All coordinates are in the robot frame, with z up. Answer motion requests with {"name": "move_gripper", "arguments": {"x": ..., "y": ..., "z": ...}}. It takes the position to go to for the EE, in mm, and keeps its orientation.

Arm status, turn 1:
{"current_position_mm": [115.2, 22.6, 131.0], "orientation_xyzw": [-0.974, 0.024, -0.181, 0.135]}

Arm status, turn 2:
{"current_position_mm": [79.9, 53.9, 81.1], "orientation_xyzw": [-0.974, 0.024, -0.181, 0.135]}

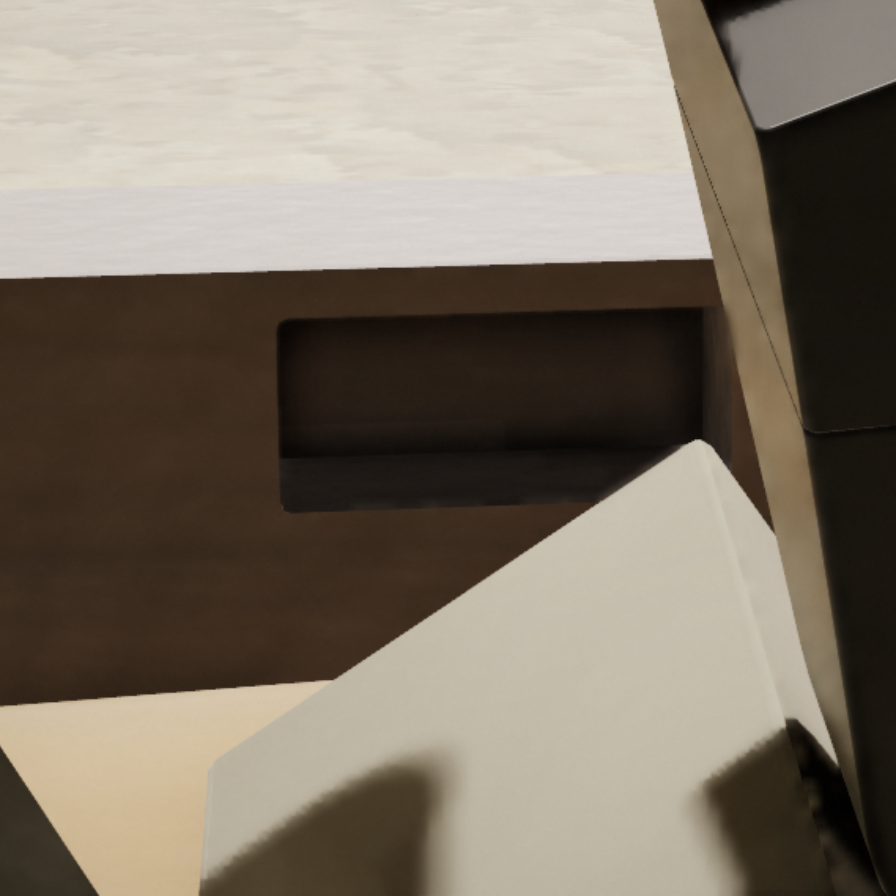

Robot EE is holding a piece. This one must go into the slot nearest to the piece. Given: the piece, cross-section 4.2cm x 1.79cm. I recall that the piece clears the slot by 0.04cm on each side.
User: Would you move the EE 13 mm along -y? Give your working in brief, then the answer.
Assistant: Now at [79.9, 53.9, 81.1]
Move by [0.0, -13.0, 0.0]
x: 79.9 + 0.0 = 79.9
y: 53.9 - 13.0 = 40.9
z: 81.1 + 0.0 = 81.1
=> {"name": "move_gripper", "arguments": {"x": 79.9, "y": 40.9, "z": 81.1}}
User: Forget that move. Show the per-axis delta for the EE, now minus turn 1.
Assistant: [-35.3, 31.3, -49.9]
